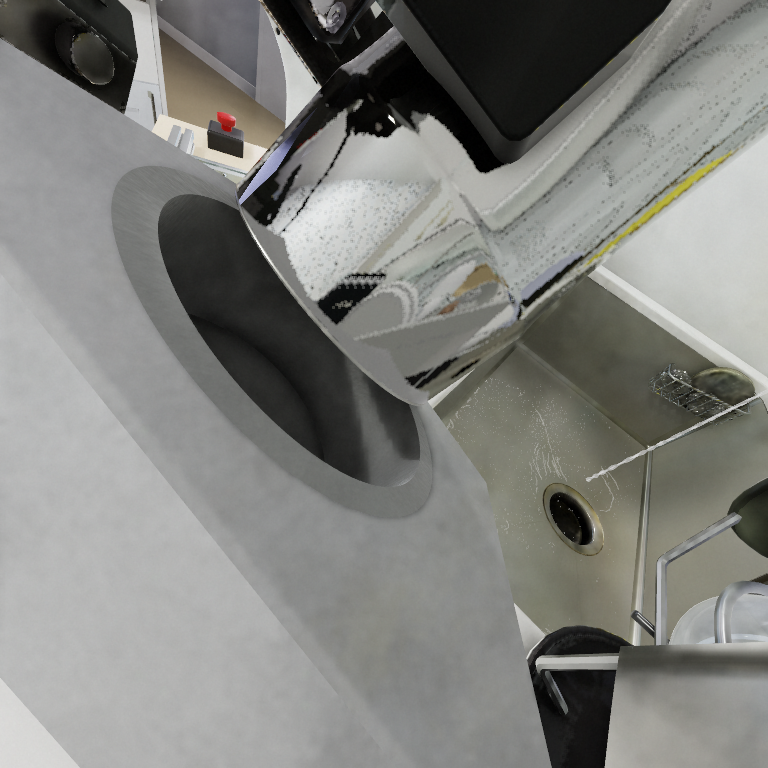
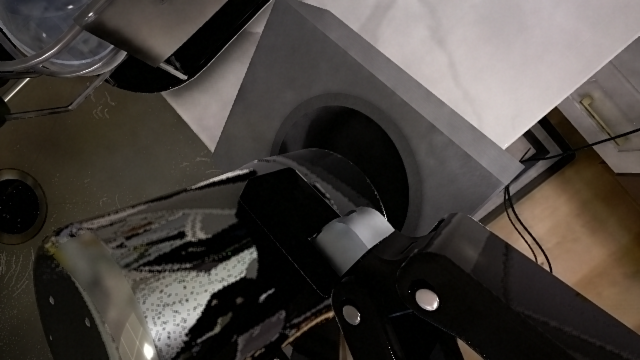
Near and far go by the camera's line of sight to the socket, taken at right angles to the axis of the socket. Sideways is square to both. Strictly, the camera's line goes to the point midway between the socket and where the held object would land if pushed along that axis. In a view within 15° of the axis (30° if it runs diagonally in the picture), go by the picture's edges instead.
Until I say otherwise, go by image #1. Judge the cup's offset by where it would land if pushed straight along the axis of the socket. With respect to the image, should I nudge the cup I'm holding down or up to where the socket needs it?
down
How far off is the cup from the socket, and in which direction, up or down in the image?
3.9 mm up
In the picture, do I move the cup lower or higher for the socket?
Move it lower in the picture.
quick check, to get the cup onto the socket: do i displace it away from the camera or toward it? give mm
toward the camera, 16.1 mm
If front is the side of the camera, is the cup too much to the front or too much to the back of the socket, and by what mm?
Too much to the back, 16.1 mm.
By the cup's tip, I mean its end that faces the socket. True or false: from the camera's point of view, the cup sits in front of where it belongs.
False
